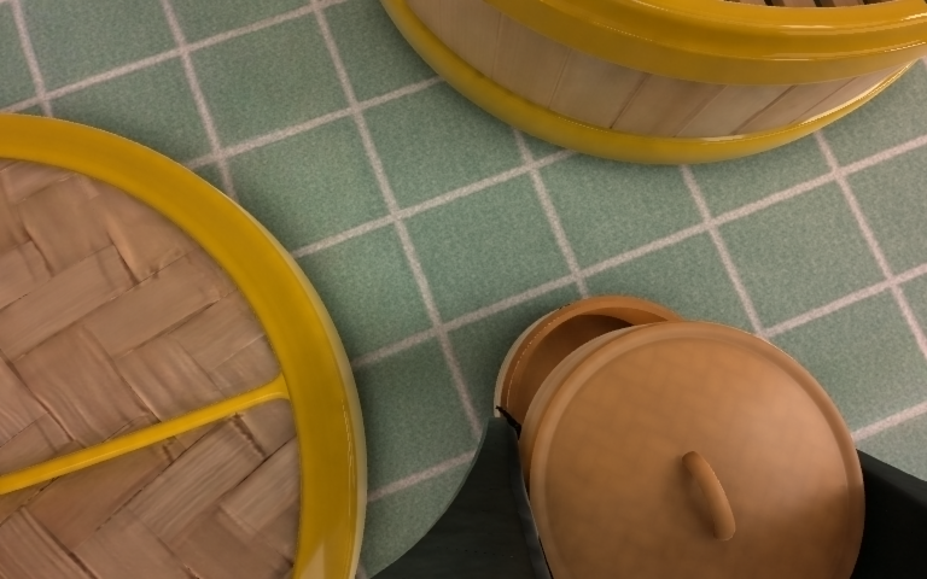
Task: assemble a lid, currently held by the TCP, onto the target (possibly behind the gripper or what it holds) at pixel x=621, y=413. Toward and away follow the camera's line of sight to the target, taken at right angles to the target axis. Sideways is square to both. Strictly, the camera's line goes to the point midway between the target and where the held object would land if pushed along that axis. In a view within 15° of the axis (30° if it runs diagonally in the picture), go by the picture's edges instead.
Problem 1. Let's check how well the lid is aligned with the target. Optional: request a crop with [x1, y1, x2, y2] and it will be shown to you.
[427, 79, 927, 579]
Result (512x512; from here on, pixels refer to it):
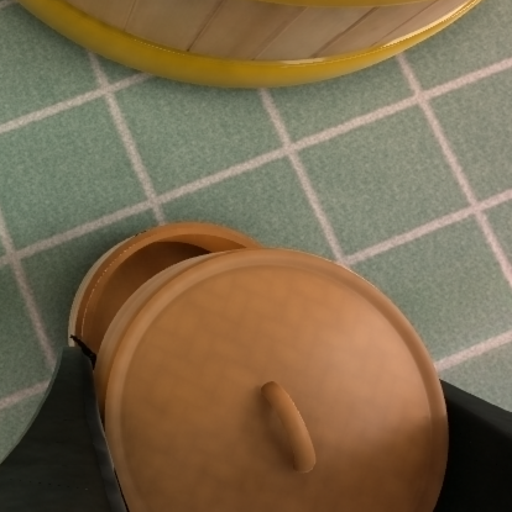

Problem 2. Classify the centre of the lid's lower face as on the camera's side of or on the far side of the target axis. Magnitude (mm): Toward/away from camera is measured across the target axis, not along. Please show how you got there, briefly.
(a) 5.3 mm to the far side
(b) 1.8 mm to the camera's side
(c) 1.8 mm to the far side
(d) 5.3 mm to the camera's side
Leading end at (238, 398), target at (198, 343)
Gap along the axis ≈ 19.3 mm
Pushed straight on, it lands at (206, 381)
Its miss has a component of 21.7 px away from the camera
Scale that way ≈ 4.09 px/mm
Offset = 21.7 / 4.09 = 5.3 mm
=> a

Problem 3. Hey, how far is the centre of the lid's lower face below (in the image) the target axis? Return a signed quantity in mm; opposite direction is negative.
7.7

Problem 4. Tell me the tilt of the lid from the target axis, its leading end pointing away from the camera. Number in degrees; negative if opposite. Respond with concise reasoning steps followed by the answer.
If it were straight, the lid would be seen about 24° from end-on
It's seen about 23° from end-on
Its tail end leans 24 - 23 = 1° towards the camera, so its leading end points away from the camera
=> 1
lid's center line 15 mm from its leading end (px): (269, 416)
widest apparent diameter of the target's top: 242 px
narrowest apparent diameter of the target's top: 229 px
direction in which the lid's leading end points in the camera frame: [0.00, 0.12, 0.99]
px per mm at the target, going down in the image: 4.0
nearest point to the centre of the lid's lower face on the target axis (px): (228, 353)
